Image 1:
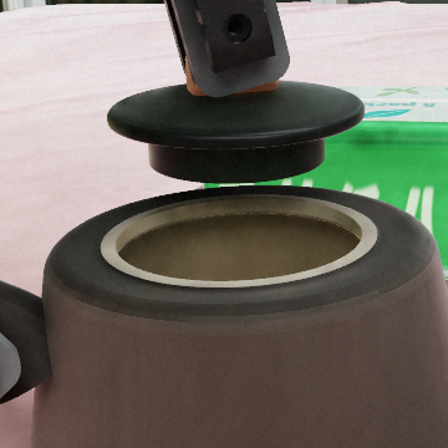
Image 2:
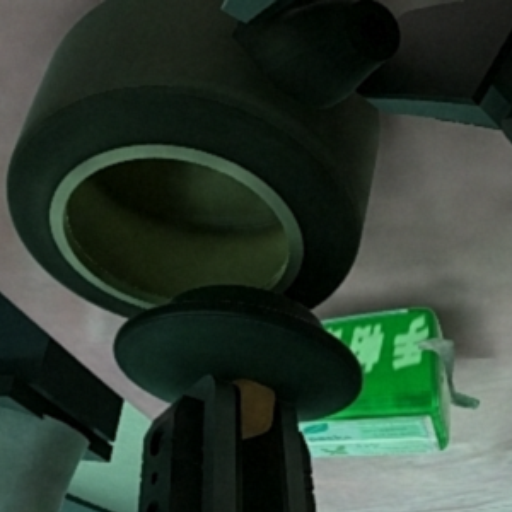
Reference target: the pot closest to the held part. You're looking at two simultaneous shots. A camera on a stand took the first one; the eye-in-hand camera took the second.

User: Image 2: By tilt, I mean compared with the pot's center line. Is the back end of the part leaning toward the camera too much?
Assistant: No
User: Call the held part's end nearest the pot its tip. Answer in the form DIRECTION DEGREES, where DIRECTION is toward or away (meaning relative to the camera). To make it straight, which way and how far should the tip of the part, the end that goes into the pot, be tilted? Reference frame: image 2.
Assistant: away 2
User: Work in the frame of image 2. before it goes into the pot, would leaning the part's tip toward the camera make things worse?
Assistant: yes
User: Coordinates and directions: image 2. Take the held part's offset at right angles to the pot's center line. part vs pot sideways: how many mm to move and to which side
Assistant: 20.7 mm, left
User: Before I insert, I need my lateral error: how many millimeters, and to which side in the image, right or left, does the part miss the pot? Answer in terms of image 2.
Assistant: 20.7 mm, right
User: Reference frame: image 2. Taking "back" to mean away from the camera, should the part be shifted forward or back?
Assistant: forward
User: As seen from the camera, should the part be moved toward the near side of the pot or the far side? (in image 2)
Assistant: near
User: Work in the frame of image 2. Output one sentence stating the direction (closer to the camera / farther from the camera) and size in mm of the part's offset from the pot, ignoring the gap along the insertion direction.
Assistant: The part is 15.9 mm farther from the camera.
